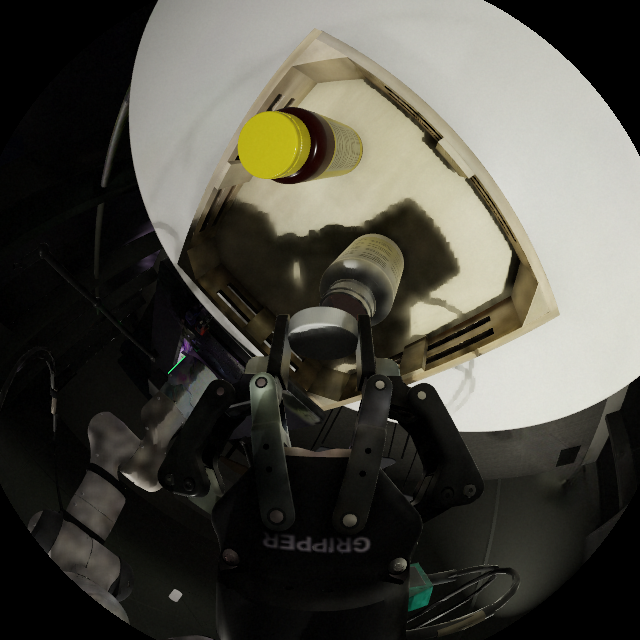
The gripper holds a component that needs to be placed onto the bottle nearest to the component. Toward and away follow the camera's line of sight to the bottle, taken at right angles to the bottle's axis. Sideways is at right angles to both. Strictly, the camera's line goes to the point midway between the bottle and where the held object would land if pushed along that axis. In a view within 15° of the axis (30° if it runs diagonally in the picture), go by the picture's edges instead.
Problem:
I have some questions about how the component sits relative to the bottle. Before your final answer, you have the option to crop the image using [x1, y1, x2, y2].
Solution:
[270, 250, 420, 400]
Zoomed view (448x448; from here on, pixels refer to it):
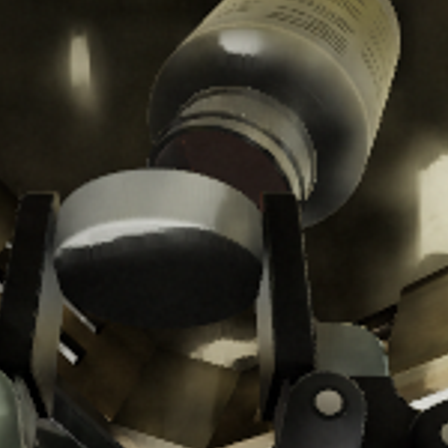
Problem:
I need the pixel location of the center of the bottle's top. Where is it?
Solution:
(218, 194)
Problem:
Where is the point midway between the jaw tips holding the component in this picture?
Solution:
(160, 217)
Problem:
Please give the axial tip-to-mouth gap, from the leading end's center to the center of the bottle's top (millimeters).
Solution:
23.8 mm
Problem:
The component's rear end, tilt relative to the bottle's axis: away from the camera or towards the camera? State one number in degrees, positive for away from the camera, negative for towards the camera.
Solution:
10
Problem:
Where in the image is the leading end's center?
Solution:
(160, 233)
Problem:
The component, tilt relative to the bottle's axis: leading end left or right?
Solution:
left
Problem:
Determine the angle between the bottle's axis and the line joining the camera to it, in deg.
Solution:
39 deg
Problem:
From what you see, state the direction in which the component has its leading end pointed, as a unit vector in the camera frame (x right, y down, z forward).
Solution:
[0.06, -0.82, 0.57]
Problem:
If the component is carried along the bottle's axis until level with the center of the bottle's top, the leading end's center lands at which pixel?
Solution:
(203, 169)
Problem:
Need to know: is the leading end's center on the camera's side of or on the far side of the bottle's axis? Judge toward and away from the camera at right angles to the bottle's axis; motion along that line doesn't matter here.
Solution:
camera's side
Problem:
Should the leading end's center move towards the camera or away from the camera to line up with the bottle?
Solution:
away
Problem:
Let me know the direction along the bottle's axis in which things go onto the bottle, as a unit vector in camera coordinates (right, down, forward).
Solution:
[0.40, -0.55, 0.73]
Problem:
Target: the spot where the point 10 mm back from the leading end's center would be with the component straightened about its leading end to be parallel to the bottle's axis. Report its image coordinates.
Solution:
(139, 264)
